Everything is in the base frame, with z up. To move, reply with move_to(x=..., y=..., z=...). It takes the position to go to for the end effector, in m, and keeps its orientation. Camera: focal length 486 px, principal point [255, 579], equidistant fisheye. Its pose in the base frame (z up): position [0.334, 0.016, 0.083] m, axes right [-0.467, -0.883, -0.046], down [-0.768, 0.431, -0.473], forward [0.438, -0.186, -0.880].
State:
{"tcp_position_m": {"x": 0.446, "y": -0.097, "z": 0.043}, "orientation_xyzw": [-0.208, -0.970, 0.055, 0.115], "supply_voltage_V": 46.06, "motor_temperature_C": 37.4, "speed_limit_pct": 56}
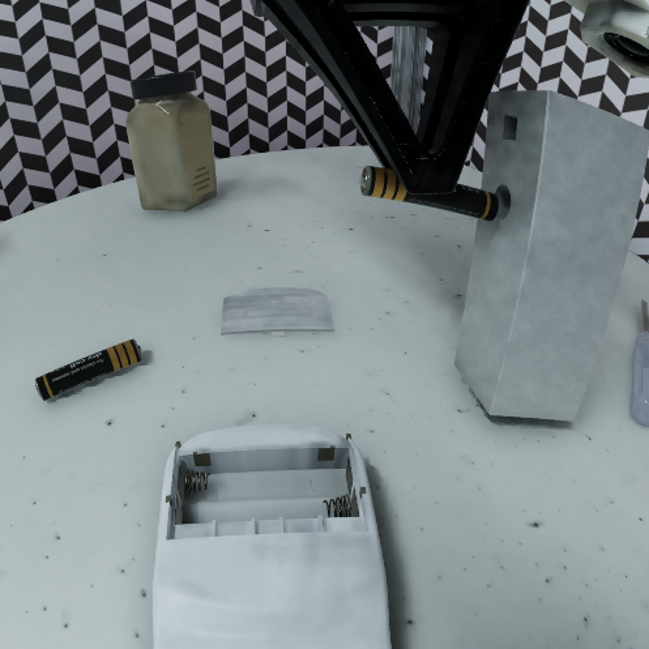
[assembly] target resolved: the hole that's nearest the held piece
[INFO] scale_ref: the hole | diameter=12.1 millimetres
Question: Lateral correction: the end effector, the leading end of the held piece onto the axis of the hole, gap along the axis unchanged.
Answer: move_to(x=0.446, y=-0.097, z=0.046)
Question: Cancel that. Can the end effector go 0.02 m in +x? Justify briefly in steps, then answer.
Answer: Now at {"x": 0.446, "y": -0.097, "z": 0.043}
Move by {"x": 0.020, "y": 0.000, "z": 0.000}
x: 0.446 + 0.020 = 0.466
y: -0.097 + 0.000 = -0.097
z: 0.043 + 0.000 = 0.043
Final answer: move_to(x=0.466, y=-0.097, z=0.043)
